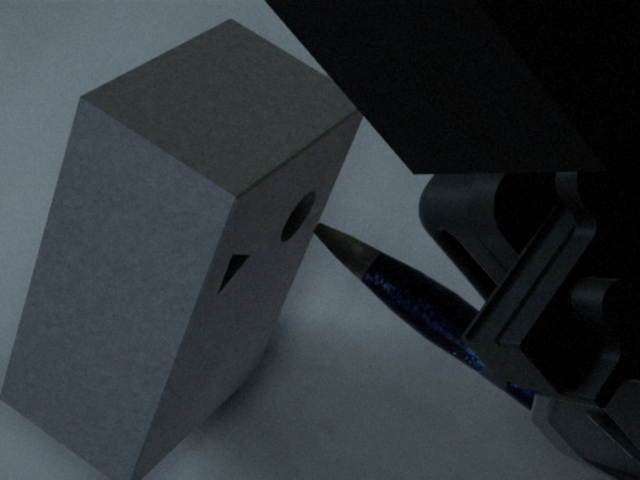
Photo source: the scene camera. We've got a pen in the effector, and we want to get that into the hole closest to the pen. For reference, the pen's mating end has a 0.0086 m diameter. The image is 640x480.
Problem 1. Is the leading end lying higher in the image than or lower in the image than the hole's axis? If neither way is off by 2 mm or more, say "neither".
neither
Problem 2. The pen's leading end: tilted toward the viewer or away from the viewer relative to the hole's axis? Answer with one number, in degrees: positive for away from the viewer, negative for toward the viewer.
-8
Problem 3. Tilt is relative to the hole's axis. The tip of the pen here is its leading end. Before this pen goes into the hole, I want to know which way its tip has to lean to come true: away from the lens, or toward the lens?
Away from the lens
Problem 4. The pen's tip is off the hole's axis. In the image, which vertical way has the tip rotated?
Up
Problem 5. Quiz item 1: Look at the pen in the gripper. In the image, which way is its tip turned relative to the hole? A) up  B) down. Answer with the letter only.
A
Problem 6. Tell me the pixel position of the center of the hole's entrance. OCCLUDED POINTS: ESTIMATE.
(298, 216)
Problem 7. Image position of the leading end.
(316, 227)
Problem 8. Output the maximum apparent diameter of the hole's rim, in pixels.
61
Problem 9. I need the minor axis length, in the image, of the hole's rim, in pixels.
15
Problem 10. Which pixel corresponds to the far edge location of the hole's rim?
(304, 220)
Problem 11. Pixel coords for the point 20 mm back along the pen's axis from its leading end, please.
(393, 282)
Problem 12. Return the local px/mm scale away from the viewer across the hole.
1.2
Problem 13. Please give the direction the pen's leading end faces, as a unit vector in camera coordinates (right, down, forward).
[-0.81, -0.58, 0.09]
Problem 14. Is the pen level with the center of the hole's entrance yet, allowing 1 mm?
No
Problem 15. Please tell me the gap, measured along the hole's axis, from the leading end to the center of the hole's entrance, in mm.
4.5
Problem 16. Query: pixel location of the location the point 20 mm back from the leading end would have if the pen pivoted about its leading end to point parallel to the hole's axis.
(395, 277)
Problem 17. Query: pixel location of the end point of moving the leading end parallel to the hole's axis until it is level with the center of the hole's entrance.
(299, 216)
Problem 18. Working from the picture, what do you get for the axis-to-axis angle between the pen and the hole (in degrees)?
8
